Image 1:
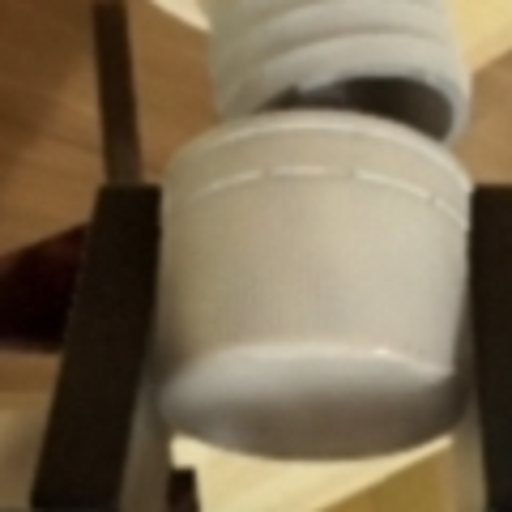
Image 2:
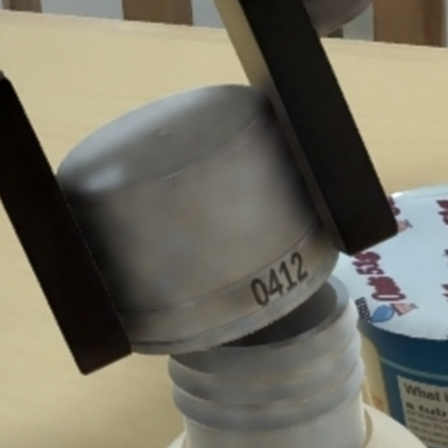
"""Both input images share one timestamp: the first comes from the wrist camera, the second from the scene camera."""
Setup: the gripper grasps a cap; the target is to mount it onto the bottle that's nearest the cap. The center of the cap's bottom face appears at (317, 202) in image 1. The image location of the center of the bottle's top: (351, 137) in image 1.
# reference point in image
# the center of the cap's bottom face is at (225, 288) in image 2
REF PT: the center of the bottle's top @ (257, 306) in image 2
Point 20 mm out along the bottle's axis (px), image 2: (237, 173)
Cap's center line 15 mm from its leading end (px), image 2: (184, 190)
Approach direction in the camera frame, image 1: [-0.20, -0.90, 0.39]
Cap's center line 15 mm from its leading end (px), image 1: (314, 334)
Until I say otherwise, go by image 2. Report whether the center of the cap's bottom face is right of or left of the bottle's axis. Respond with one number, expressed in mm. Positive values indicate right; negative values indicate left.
-4
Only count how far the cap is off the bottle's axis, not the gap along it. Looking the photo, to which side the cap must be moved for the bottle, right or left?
Right
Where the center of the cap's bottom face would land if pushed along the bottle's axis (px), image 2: (231, 324)
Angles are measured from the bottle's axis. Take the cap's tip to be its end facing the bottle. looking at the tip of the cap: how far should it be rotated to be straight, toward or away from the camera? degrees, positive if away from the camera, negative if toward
+2.5°
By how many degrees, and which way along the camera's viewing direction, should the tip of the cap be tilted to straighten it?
2.5° away from the camera
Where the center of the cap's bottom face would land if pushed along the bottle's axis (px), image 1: (308, 157)
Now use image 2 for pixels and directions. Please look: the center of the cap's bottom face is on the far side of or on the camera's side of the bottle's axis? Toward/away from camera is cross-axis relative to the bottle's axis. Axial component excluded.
Camera's side
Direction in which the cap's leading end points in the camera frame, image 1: [0.01, -0.88, 0.48]
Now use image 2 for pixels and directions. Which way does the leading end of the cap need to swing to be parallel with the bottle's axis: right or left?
Left
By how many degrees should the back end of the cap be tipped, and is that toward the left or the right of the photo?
12.5°, toward the right.
